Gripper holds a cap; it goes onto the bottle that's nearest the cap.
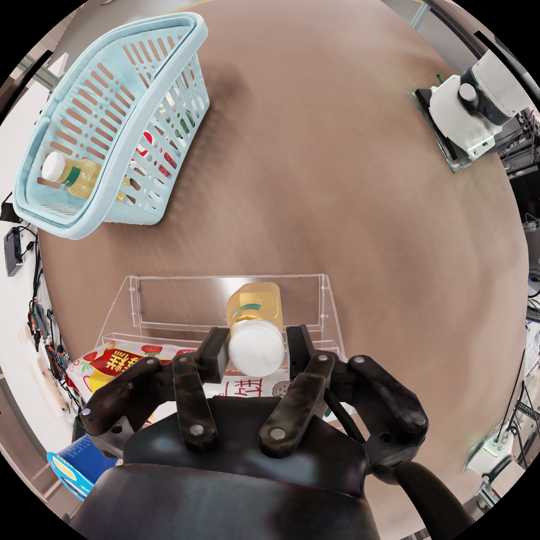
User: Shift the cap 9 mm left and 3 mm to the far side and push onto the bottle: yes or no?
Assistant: Yes. It's already straight, so go ahead.
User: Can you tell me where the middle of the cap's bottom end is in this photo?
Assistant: (257, 344)
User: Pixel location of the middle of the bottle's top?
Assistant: (247, 340)
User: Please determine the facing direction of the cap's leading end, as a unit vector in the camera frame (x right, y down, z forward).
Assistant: [0.02, -0.05, 1.00]
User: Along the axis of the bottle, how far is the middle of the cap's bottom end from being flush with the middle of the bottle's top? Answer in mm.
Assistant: 8 mm
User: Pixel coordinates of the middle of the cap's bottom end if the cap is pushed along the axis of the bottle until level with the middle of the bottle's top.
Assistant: (258, 340)
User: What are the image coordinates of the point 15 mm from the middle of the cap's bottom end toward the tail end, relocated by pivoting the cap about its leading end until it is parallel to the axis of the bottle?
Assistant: (256, 352)
